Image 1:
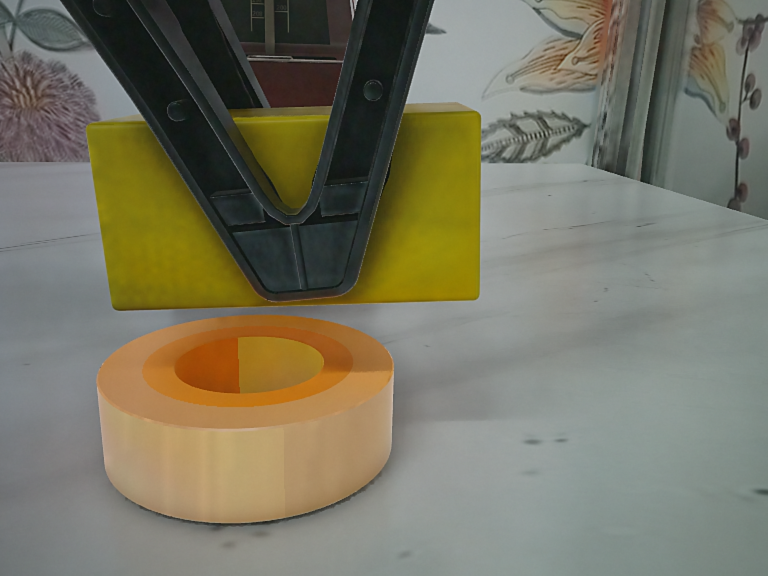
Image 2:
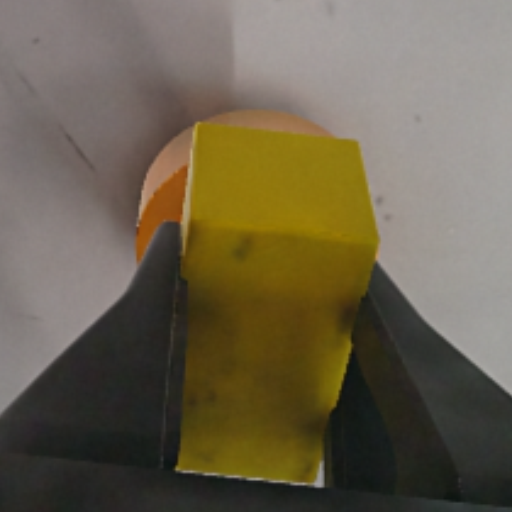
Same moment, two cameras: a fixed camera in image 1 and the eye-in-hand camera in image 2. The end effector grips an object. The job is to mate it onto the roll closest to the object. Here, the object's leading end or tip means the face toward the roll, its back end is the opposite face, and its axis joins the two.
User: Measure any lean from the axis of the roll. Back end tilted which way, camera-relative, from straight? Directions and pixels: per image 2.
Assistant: Away from the camera.

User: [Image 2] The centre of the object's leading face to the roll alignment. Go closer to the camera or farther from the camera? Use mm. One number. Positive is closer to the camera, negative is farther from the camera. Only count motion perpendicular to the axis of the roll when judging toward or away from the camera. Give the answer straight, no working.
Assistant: -9.8

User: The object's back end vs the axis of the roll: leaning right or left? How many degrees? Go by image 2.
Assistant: 0°
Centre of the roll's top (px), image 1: (250, 360)
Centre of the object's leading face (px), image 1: (305, 280)
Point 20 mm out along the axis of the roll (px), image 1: (247, 251)
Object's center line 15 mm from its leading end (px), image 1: (299, 195)
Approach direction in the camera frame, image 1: [-0.02, 0.96, 0.29]
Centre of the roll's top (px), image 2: (256, 251)
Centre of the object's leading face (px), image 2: (254, 254)
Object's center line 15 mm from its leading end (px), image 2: (256, 307)
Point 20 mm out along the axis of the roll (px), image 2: (259, 313)
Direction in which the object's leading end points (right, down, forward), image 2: [0.04, -0.50, 0.86]
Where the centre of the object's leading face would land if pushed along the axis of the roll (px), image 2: (252, 212)
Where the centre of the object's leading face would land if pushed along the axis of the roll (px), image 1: (305, 357)
